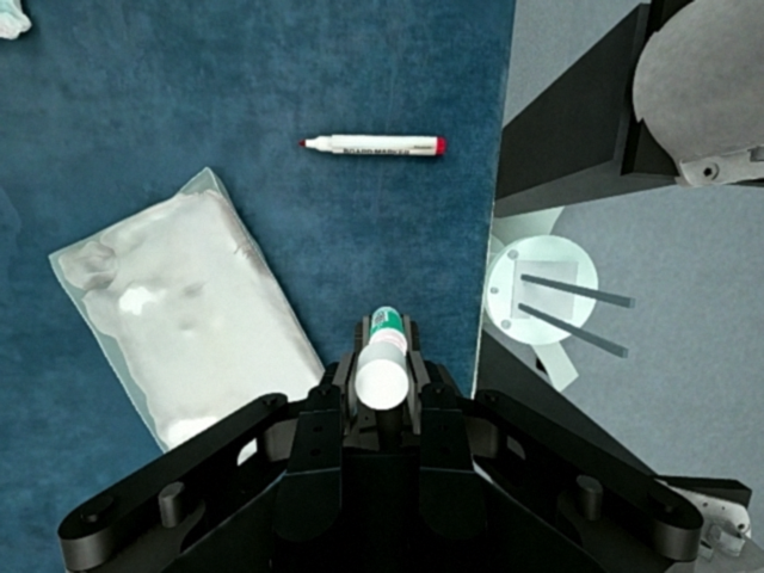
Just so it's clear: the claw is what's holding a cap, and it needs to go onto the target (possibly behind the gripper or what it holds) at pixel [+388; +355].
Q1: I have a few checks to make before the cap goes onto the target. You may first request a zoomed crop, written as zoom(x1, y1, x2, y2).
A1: zoom(320, 290, 440, 410)
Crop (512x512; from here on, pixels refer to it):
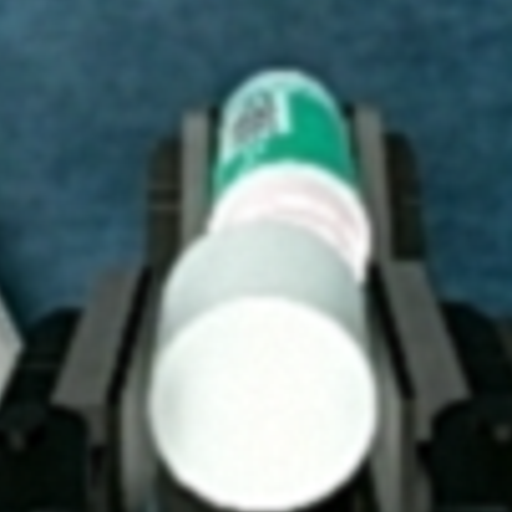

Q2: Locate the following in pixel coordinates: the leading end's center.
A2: (263, 315)

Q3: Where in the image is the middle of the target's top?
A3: (291, 279)

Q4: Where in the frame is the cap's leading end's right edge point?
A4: (365, 309)

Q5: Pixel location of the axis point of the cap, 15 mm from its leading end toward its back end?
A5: (263, 370)

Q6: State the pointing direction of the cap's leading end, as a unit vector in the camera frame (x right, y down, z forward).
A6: [0.00, -0.17, 0.98]

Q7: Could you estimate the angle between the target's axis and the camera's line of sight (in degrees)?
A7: 21

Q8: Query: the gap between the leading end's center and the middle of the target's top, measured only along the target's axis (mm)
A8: 24.5

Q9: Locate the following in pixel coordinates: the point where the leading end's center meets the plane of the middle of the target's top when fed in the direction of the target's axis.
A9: (261, 248)

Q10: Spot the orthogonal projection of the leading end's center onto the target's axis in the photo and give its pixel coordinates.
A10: (297, 349)

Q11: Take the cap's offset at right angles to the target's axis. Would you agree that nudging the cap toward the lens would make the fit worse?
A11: Yes

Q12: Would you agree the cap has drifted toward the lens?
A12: Yes
